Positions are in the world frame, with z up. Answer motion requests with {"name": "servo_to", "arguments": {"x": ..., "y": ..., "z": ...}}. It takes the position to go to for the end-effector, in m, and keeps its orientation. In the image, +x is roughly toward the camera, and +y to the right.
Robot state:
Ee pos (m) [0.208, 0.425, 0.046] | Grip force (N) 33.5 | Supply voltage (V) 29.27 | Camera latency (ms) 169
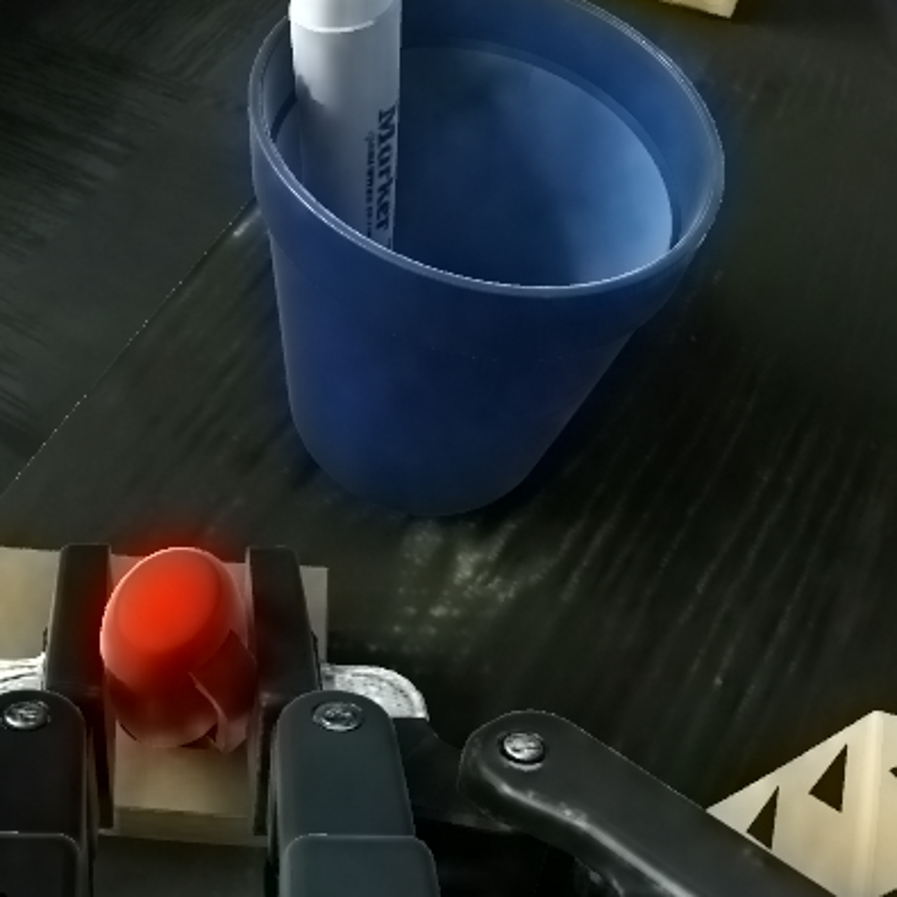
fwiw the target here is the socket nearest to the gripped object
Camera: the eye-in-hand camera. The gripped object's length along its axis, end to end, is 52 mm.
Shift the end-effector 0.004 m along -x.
{"name": "servo_to", "arguments": {"x": 0.204, "y": 0.425, "z": 0.046}}
